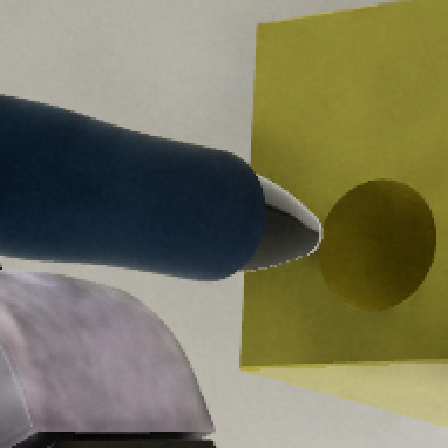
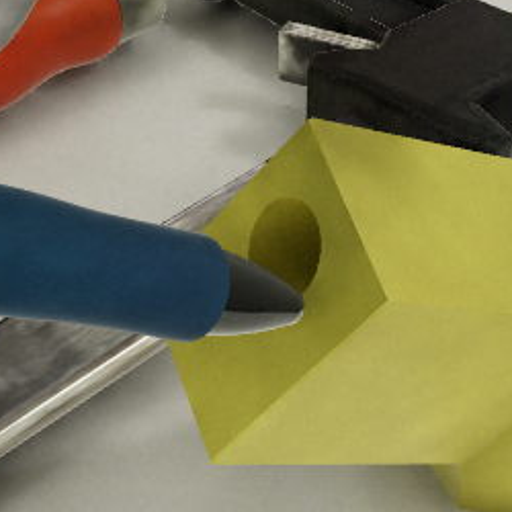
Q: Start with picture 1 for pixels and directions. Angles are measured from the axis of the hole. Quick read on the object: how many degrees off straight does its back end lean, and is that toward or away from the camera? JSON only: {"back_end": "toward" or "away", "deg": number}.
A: {"back_end": "toward", "deg": 3}
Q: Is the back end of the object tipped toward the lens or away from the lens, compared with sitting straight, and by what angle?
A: Toward the lens, 3°
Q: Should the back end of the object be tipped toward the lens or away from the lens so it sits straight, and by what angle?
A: Away from the lens, 3°
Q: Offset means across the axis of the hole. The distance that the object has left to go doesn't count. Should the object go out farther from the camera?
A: No
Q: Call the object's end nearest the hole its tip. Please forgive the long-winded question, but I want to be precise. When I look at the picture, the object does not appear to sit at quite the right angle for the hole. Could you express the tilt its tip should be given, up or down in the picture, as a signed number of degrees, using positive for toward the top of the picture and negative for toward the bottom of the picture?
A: -5°
